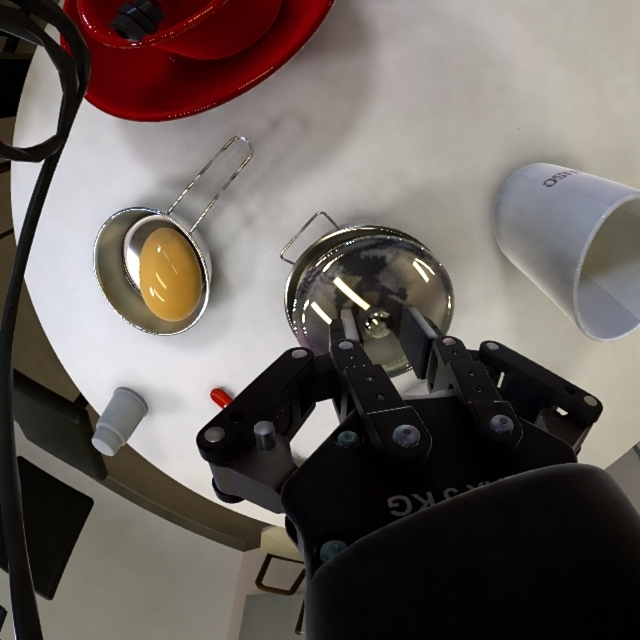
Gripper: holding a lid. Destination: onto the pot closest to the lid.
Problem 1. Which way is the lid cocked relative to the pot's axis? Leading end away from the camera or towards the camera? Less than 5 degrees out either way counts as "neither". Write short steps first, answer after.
Leading end at [376, 316]
10 mm back along its center line: [379, 325]
If it were straight, that would be at [377, 326]
The difference has a component of 0.1 px towards the camera
At about 1.61 px/mm, that's 0.1 / 1.61 = 0.1 mm
Its tail end leans asin(0.1 / 10) = 1° that way, so its leading end points away from the camera
=> neither
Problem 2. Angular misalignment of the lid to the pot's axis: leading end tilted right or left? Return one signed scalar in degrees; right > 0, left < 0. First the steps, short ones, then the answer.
Leading end at [376, 316]
10 mm back along its center line: [379, 325]
If it were straight, that would be at [377, 326]
The difference has a component of 2.1 px right
At about 1.9 px/mm, that's 2.1 / 1.9 = 1.1 mm
Its tail end leans asin(1.1 / 10) = 6° that way, so its leading end points left
=> -6
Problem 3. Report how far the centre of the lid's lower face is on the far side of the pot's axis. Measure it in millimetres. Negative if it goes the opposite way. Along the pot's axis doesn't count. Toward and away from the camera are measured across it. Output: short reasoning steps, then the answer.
Leading end at [376, 316], pot at [367, 306]
Gap along the axis ≈ 14.3 mm
Pushed straight on, it lands at [374, 303]
Its miss has a component of 1.6 px towards the camera
Scale that way ≈ 1.49 px/mm
Offset = 1.6 / 1.49 = 1.1 mm
=> -1.1
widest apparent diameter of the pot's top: 164 px
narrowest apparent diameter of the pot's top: 145 px
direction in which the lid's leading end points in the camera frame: [-0.04, -0.50, 0.87]
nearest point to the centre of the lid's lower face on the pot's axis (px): [368, 319]
